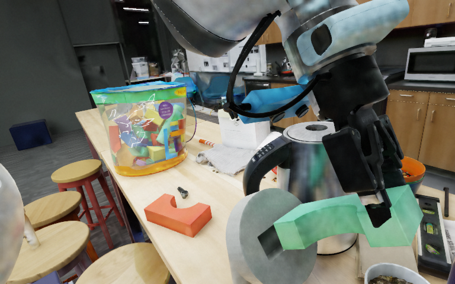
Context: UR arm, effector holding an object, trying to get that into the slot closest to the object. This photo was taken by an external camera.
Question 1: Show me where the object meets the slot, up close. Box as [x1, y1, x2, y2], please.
[225, 54, 455, 284]
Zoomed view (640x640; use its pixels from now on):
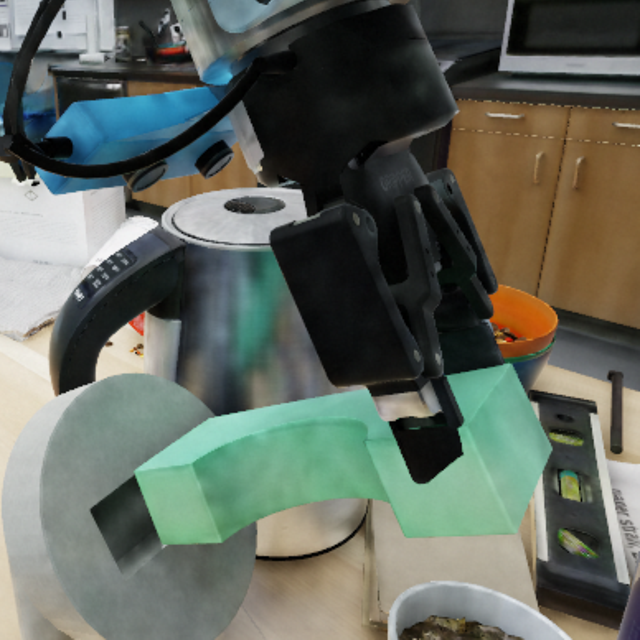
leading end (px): (186, 476)
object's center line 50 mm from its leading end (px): (270, 466)
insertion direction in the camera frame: [-0.44, 0.37, 0.82]
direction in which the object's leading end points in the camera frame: [-0.61, 0.34, 0.72]
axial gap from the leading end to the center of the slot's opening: 11.4 mm
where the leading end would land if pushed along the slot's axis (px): (172, 478)

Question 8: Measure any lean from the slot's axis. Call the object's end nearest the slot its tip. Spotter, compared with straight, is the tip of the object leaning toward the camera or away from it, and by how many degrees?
Toward the camera, 11°

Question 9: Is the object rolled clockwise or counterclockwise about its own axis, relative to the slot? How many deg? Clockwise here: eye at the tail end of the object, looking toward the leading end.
clockwise, 5°

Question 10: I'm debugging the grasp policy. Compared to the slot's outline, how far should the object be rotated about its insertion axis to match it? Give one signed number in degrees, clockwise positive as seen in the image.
-5°

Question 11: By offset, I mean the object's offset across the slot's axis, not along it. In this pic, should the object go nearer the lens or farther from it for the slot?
Nearer

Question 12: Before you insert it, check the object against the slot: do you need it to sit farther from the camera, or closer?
Closer

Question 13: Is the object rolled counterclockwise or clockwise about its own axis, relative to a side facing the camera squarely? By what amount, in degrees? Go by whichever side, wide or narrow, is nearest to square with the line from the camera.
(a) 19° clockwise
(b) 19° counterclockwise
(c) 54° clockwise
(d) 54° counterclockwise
b
